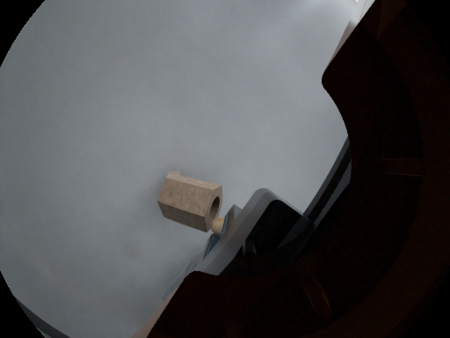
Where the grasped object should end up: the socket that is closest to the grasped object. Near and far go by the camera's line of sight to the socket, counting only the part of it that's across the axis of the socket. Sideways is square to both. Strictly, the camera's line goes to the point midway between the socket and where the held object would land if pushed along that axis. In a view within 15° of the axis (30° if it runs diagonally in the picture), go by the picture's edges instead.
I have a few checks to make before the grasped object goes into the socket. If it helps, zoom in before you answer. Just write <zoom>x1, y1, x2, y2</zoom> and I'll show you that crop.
<zoom>150, 170, 260, 280</zoom>
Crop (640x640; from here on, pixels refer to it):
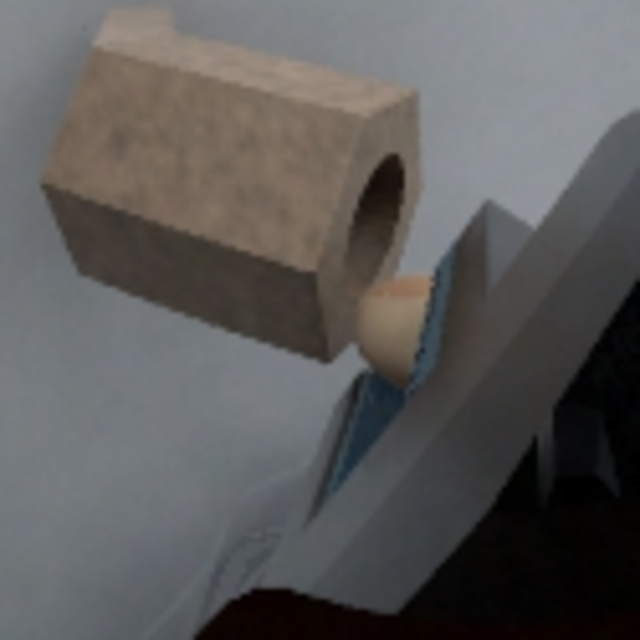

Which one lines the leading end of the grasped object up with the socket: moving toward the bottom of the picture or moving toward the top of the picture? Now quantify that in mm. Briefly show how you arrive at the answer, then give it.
Leading end at (357, 312), socket at (375, 224)
Gap along the axis ≈ 3.0 mm
Pushed straight in, it lands at (331, 304)
Its miss has a component of 89.1 px toward the bottom of the picture
Scale that way ≈ 8.87 px/mm
Offset = 89.1 / 8.87 = 10.0 mm
Answer: Up, 10.0 mm

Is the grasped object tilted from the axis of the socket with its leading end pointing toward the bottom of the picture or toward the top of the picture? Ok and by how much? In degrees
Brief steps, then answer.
Leading end at (357, 312)
10 mm back along its center line: (444, 339)
If it were straight, that would be at (445, 338)
The difference has a component of 1.1 px toward the bottom of the picture
At about 9.46 px/mm, that's 1.1 / 9.46 = 0.1 mm
Its rear end leans asin(0.1 / 10) = 1° that way, so its leading end points toward the top of the picture
Answer: Up, 1°

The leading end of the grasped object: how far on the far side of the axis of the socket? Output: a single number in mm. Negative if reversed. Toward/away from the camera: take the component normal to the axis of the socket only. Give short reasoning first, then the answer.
Leading end at (357, 312), socket at (375, 224)
Gap along the axis ≈ 3.0 mm
Pushed straight in, it lands at (331, 304)
Its miss has a component of 20.2 px nearer to the camera
Scale that way ≈ 2.76 px/mm
Offset = 20.2 / 2.76 = 7.3 mm
Answer: -7.3

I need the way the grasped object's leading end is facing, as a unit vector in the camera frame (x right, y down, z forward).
[-0.93, -0.18, 0.33]

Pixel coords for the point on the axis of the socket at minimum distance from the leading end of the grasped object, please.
(399, 231)
